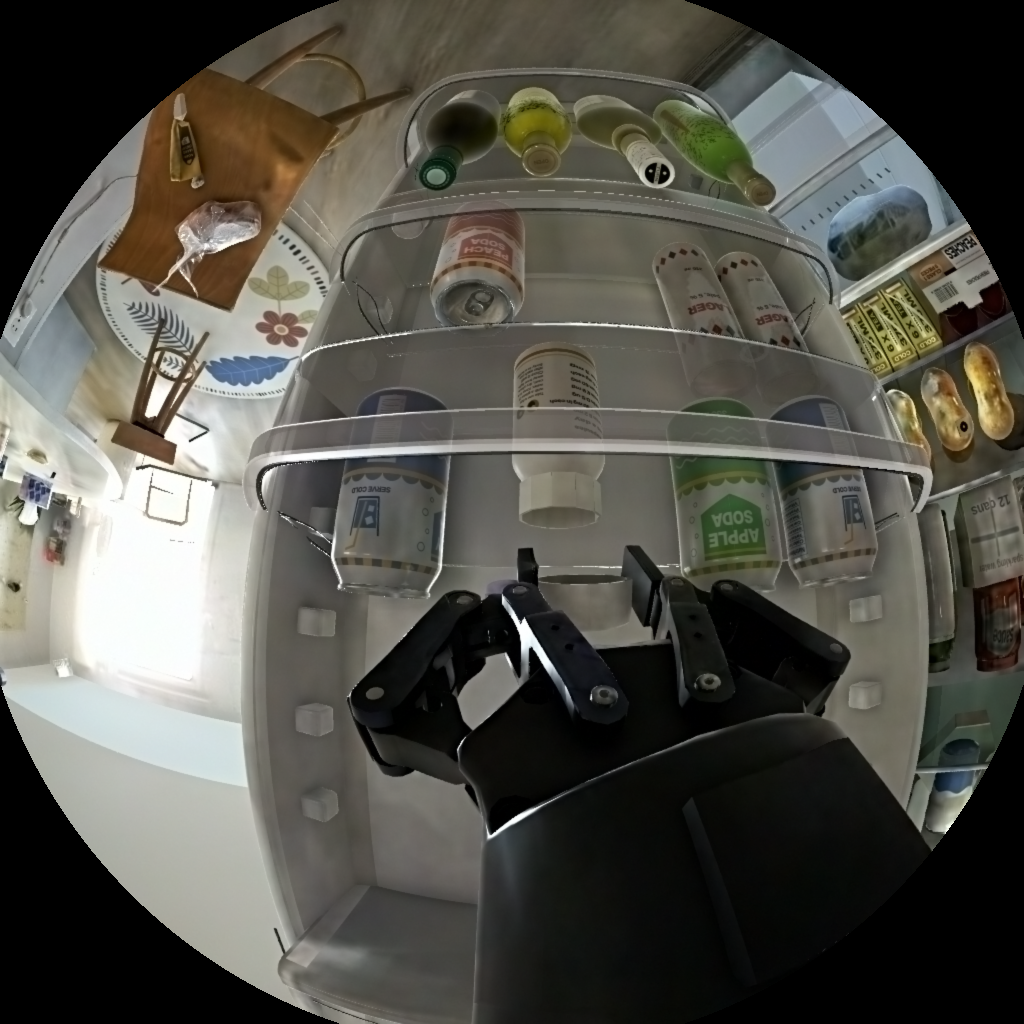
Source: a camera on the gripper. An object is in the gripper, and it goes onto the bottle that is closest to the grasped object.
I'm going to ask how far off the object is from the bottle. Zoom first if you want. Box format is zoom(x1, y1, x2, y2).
zoom(510, 410, 710, 610)
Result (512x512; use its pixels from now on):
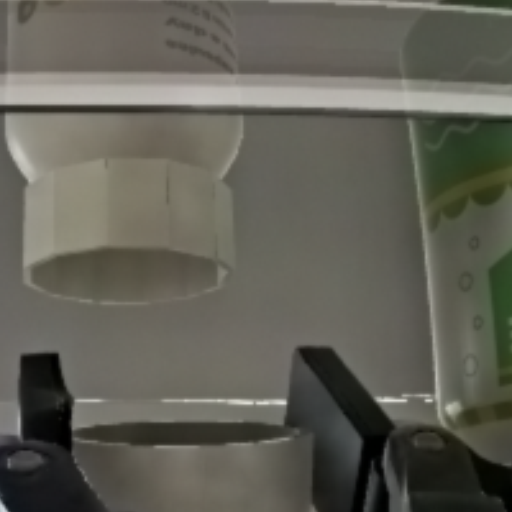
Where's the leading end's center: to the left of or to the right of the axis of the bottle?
Right
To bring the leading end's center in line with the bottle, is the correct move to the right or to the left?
Left
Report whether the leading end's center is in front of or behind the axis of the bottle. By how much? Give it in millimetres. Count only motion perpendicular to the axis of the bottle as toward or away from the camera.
In front, 1 mm
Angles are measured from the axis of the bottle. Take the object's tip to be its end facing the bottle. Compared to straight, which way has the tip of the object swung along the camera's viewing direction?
Toward the camera
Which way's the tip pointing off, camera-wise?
Toward the camera.
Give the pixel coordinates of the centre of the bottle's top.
(127, 278)
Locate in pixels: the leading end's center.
(183, 431)
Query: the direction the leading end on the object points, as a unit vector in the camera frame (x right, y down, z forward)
[0.00, -1.00, 0.08]
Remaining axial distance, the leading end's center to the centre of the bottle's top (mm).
27 mm
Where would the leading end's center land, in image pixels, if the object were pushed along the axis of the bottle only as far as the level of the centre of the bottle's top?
(181, 276)
